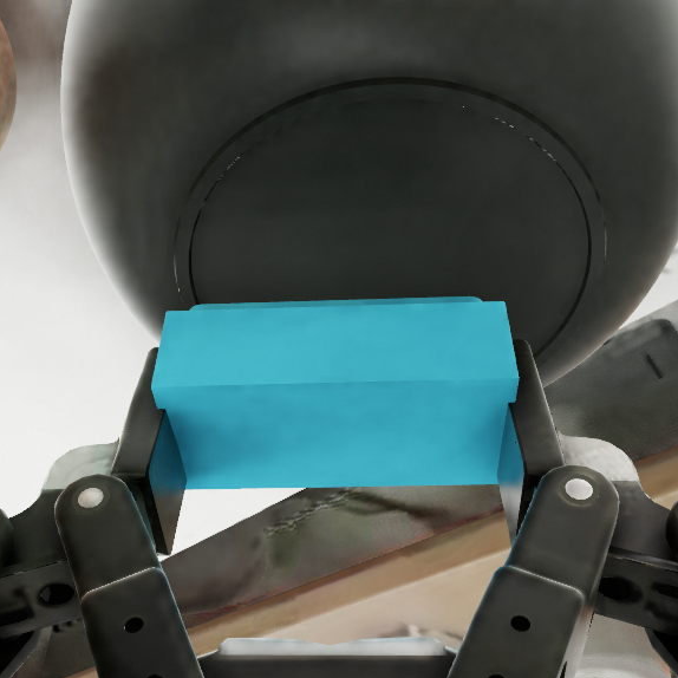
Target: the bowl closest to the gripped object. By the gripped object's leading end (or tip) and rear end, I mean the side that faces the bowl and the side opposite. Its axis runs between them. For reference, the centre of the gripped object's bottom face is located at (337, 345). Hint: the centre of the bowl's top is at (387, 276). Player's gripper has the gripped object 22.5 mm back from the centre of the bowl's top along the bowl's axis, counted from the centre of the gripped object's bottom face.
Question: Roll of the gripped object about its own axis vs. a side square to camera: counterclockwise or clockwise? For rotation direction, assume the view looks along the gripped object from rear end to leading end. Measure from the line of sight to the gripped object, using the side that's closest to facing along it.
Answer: counterclockwise
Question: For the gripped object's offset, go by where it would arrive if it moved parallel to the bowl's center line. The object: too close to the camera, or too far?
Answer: Too close
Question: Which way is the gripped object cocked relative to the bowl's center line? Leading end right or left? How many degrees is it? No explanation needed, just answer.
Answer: right, 0.5 deg
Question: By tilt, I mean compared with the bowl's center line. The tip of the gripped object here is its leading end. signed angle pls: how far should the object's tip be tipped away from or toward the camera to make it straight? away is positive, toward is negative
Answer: +2.3°
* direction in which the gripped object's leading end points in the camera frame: [0.02, -0.72, 0.69]
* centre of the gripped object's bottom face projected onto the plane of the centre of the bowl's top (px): (337, 276)
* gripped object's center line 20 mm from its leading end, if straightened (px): (337, 419)
